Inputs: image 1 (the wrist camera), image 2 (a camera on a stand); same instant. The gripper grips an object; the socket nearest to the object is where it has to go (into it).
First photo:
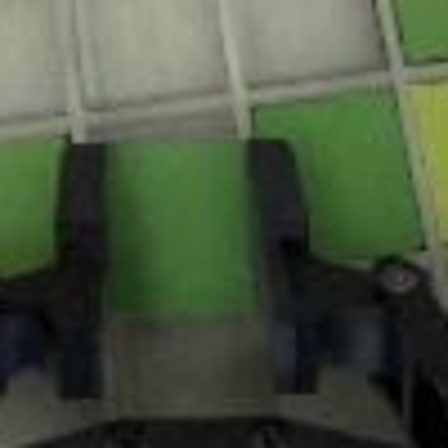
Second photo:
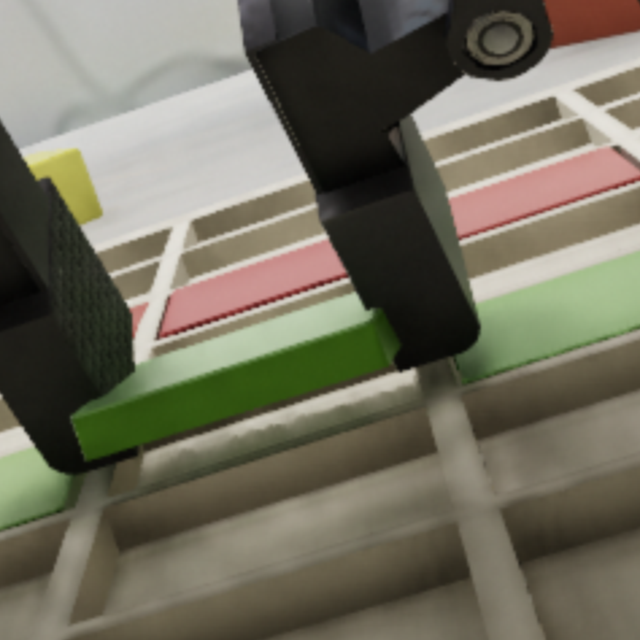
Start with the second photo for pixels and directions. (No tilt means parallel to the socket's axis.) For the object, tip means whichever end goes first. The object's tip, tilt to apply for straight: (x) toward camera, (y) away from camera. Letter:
y

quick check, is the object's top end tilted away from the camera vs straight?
yes

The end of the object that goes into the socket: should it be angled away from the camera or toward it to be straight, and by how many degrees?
Away from the camera, 5.6°

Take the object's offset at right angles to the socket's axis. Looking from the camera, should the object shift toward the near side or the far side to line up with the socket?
Far side

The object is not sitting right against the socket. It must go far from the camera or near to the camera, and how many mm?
Far from the camera, by 3.1 mm.

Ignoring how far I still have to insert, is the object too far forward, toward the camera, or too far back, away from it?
It's too far forward.
